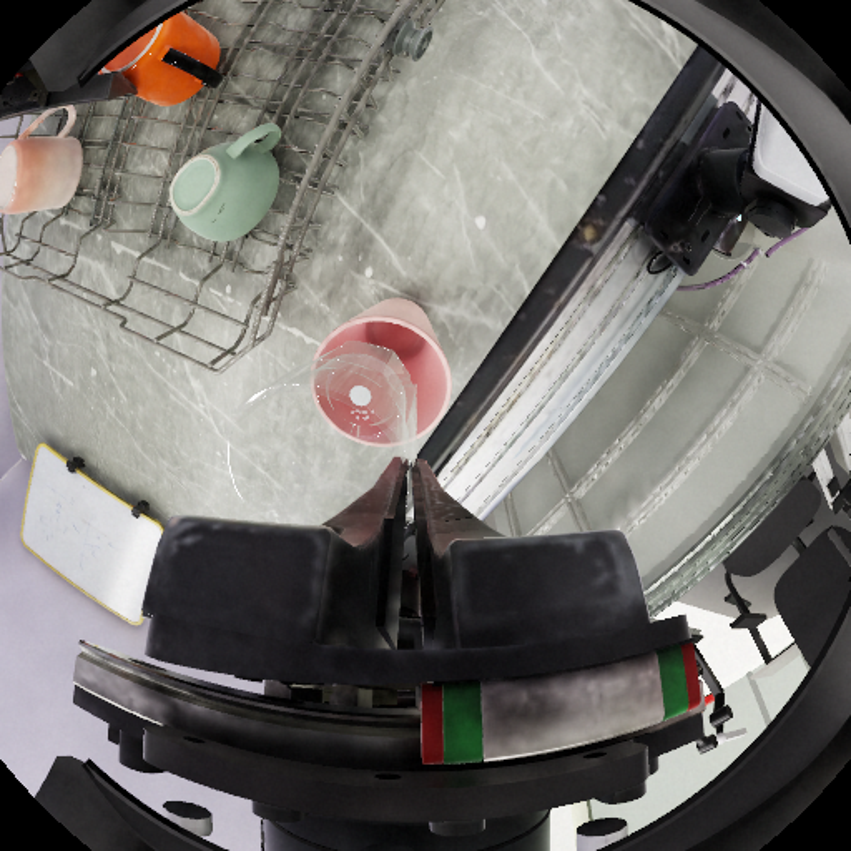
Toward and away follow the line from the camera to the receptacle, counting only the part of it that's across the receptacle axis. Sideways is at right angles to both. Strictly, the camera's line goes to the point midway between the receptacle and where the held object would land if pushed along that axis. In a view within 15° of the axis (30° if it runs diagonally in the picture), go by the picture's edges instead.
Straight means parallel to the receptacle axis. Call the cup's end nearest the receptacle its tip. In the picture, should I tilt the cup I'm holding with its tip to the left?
Yes
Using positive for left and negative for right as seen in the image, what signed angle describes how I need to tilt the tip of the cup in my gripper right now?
4°
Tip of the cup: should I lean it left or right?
Left.
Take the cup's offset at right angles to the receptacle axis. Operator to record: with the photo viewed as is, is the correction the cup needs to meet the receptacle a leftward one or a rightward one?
Rightward
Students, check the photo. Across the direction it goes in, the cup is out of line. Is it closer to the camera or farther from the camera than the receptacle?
Farther
